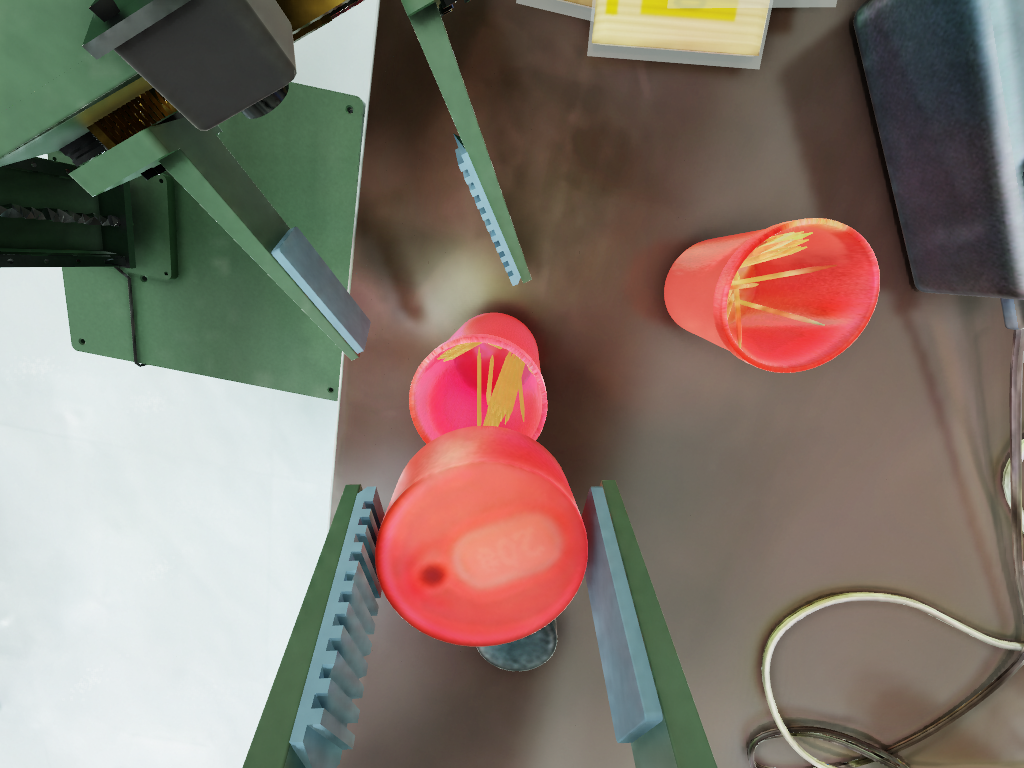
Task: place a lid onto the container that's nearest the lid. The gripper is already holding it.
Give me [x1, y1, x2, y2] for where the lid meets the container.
[300, 200, 710, 610]
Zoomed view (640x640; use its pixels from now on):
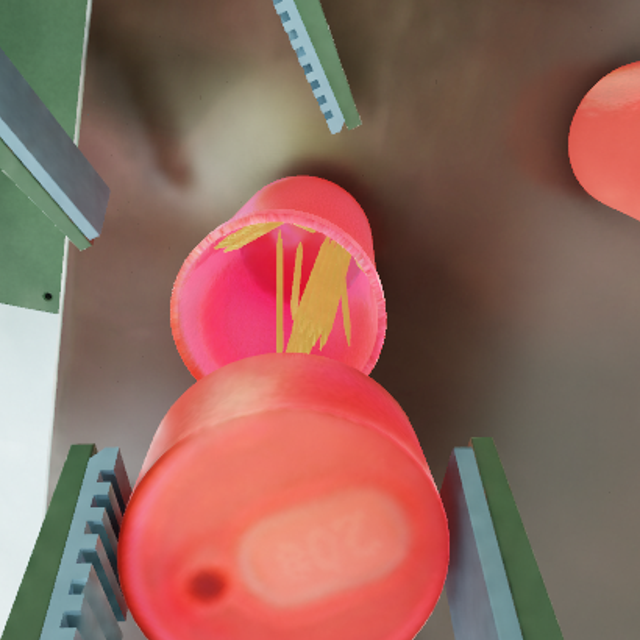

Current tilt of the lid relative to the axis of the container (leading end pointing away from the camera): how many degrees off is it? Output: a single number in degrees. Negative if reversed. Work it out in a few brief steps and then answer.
Leading end at (286,483)
20 mm back along its center line: (286,552)
If it were straight, that would be at (273,558)
The difference has a component of 8.6 px nearer to the camera
At about 5.39 px/mm, that's 8.6 / 5.39 = 1.6 mm
Its rear end leans asin(1.6 / 20) = 5° that way, so its leading end points further from the camera
So: +5

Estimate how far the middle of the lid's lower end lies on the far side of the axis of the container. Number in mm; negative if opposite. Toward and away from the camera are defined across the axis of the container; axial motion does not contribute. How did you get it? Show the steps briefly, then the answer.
Leading end at (286,483), container at (277,321)
Gap along the axis ≈ 28.8 mm
Pushed straight on, it lands at (299,409)
Its miss has a component of 80.7 px further from the camera
Scale that way ≈ 4.09 px/mm
Offset = 80.7 / 4.09 = 19.7 mm
So: +19.7

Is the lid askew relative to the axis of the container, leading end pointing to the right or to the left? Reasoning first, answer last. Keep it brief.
Leading end at (286,483)
20 mm back along its center line: (286,552)
If it were straight, that would be at (273,558)
The difference has a component of 11.1 px to the right
At about 6.45 px/mm, that's 11.1 / 6.45 = 1.7 mm
Its rear end leans asin(1.7 / 20) = 5° that way, so its leading end points to the left
So: left

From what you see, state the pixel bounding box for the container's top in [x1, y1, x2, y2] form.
[170, 214, 386, 419]

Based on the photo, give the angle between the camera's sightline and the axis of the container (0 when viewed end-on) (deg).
21

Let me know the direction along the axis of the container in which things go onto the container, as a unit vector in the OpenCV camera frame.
[0.03, -0.29, 0.96]

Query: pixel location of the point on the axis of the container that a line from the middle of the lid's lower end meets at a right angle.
(258,377)

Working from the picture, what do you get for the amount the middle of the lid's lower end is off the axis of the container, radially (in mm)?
21.8
